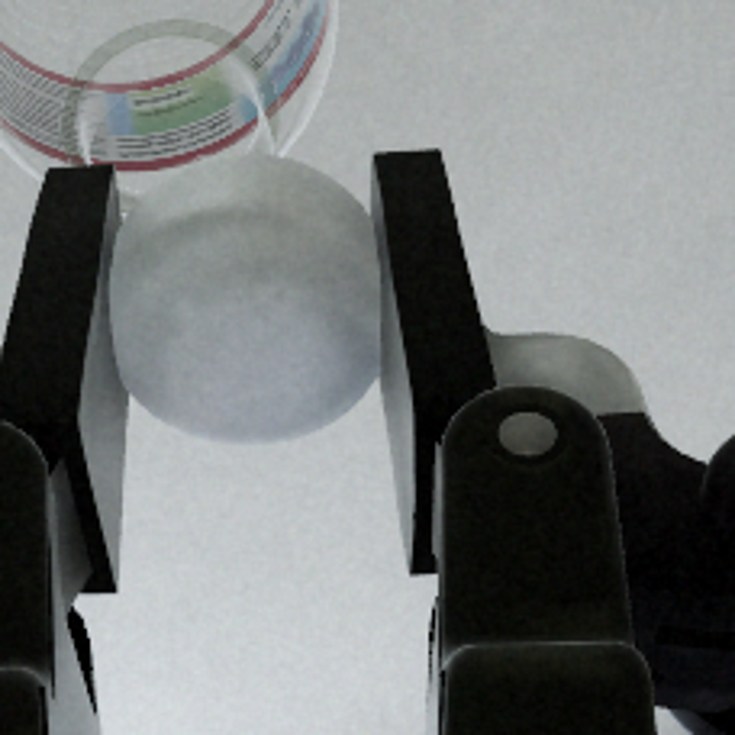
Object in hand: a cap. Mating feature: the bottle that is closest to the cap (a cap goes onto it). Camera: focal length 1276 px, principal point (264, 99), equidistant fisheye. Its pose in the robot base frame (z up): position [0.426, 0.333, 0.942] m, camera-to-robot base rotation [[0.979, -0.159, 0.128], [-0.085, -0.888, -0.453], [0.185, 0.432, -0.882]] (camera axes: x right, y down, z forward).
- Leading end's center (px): (248, 278)
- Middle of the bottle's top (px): (181, 162)
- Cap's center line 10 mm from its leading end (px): (247, 329)
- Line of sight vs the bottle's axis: 29°
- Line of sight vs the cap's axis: 29°
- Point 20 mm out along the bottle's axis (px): (206, 252)
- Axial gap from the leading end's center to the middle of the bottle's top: 25 mm
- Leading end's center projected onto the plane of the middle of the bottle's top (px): (210, 160)

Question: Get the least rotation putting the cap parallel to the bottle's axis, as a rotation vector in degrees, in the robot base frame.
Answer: [6, 10, 0]

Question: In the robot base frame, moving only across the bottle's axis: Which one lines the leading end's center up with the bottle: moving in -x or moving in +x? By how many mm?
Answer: 3 mm -x

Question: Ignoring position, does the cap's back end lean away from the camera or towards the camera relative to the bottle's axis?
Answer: Towards

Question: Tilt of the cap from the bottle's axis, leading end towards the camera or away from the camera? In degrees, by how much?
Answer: 7° away

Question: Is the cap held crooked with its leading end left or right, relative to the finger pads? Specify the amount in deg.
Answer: 1° right

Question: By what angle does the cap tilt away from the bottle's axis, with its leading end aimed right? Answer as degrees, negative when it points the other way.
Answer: 9

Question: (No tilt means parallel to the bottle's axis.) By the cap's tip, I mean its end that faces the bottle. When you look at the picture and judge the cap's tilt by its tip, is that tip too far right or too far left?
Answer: The tip is too far right.

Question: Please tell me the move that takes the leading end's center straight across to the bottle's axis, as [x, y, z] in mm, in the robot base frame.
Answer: [-3.5, 0.4, 0.0]

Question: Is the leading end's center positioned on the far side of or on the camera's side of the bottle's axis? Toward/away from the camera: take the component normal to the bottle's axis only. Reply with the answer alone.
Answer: Far side

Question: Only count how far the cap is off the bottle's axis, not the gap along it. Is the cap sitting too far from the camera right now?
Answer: Yes

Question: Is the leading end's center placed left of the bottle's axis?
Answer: No

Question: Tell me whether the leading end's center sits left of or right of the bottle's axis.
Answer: Right
